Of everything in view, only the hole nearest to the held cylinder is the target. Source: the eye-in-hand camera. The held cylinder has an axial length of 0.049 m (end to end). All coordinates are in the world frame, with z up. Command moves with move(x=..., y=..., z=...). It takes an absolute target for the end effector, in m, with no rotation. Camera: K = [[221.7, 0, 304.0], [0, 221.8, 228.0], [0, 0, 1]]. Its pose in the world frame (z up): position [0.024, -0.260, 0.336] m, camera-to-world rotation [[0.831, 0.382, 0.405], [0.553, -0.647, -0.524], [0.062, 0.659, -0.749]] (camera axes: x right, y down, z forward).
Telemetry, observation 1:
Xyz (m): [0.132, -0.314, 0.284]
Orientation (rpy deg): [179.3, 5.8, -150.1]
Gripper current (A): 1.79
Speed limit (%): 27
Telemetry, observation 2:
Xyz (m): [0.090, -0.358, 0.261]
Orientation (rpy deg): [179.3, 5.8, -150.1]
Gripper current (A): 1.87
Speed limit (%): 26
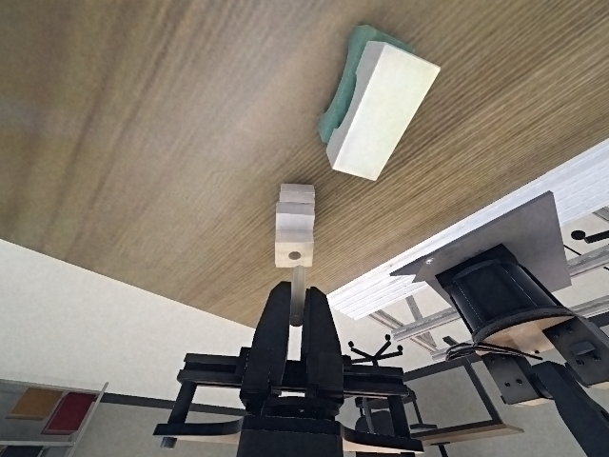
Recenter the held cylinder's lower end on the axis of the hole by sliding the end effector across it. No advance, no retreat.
move(x=0.087, y=-0.359, z=0.261)

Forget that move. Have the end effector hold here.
move(x=0.090, y=-0.358, z=0.261)
